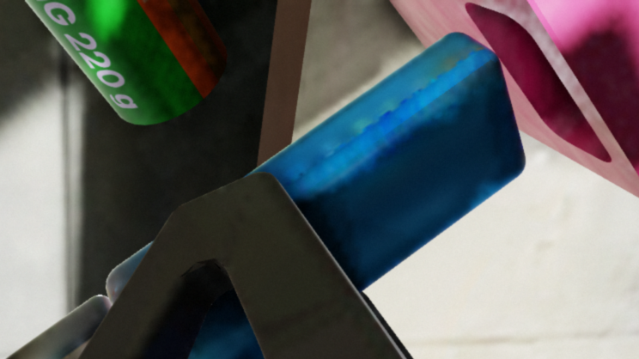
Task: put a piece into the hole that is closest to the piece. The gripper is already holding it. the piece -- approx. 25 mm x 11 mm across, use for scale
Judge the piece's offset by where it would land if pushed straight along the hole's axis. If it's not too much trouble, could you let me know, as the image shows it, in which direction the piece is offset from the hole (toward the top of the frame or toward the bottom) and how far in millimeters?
Toward the top of the frame, 2.6 mm

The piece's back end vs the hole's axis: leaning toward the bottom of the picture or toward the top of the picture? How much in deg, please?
8° up

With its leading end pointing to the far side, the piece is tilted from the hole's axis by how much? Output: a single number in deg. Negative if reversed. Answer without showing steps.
8

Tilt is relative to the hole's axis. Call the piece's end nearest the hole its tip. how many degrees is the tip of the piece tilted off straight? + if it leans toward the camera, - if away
-8°

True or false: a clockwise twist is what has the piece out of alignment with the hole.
True

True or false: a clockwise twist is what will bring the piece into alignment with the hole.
False

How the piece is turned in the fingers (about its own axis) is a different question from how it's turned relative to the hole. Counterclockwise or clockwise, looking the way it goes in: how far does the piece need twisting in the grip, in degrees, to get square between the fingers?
counterclockwise, 4 degrees

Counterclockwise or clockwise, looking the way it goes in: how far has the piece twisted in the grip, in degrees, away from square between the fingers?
clockwise, 4 degrees

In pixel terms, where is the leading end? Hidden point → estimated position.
(498, 98)

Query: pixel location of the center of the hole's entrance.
(538, 84)

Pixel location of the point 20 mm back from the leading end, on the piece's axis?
(387, 177)

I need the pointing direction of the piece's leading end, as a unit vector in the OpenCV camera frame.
[0.81, -0.58, 0.10]

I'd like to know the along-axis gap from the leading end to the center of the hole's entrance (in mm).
5.4

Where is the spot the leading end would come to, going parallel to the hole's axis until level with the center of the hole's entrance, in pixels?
(525, 71)

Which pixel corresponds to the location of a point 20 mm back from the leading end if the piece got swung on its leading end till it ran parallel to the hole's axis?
(398, 194)
